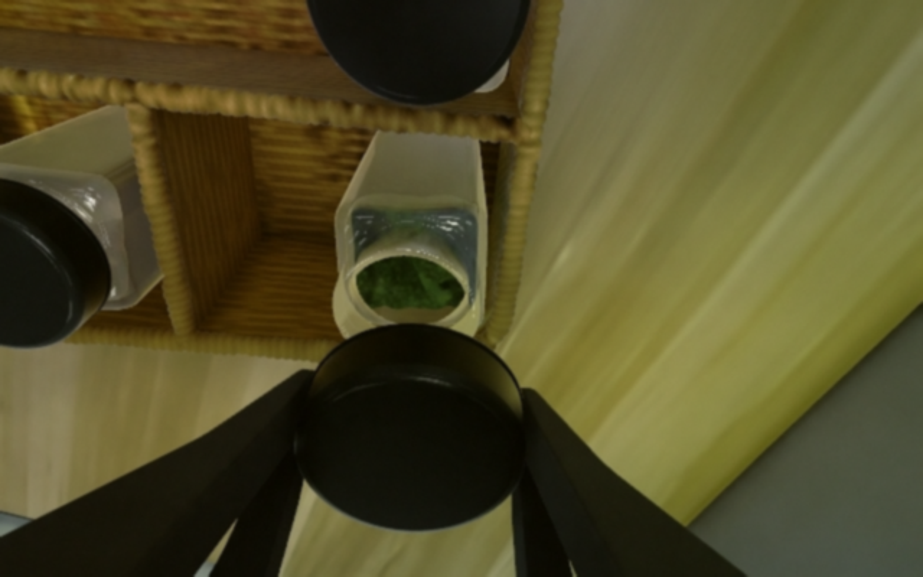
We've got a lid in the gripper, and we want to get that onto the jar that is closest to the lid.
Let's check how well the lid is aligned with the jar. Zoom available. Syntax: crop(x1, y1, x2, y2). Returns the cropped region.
crop(250, 90, 650, 490)
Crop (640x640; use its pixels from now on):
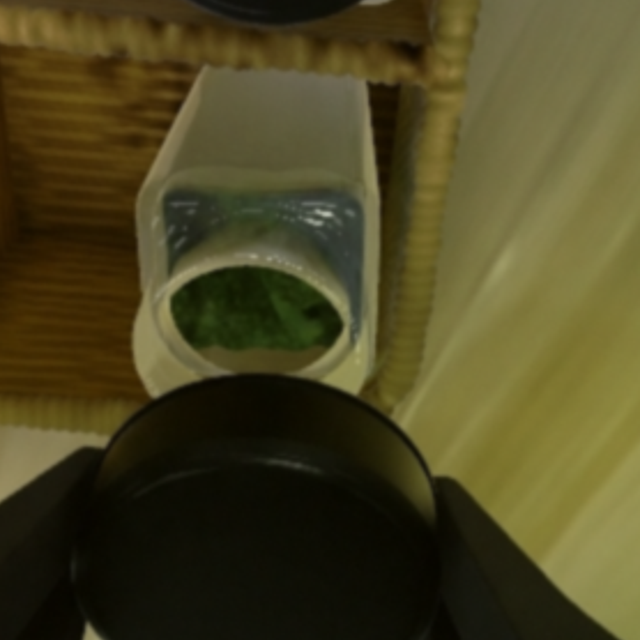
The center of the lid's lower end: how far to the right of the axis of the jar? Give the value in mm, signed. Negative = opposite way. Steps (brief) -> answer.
Leading end at (265, 512), jar at (249, 357)
Gap along the axis ≈ 32.5 mm
Pushed straight on, it lands at (281, 369)
Its miss has a component of 33.3 px to the right
Scale that way ≈ 6.31 px/mm
Offset = 33.3 / 6.31 = 5.3 mm
Answer: 5.3
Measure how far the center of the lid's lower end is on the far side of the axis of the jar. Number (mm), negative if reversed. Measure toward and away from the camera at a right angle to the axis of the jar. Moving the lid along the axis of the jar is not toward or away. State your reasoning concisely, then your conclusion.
Leading end at (265, 512), jar at (249, 357)
Gap along the axis ≈ 32.5 mm
Pushed straight on, it lands at (281, 369)
Its miss has a component of 7.4 px further from the camera
Scale that way ≈ 5.22 px/mm
Offset = 7.4 / 5.22 = 1.4 mm
Answer: 1.4
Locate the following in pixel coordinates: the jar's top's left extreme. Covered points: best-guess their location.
(130, 340)
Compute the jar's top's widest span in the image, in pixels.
238 px
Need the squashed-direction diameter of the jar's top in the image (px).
196 px
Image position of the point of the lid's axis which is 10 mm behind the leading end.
(258, 573)
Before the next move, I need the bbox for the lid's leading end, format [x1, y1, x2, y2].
[94, 370, 437, 628]
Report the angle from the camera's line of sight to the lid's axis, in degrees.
44°
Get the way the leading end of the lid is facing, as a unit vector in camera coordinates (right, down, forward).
[0.01, -0.51, 0.86]
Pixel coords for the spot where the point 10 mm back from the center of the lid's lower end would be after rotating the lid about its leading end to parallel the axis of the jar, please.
(259, 573)
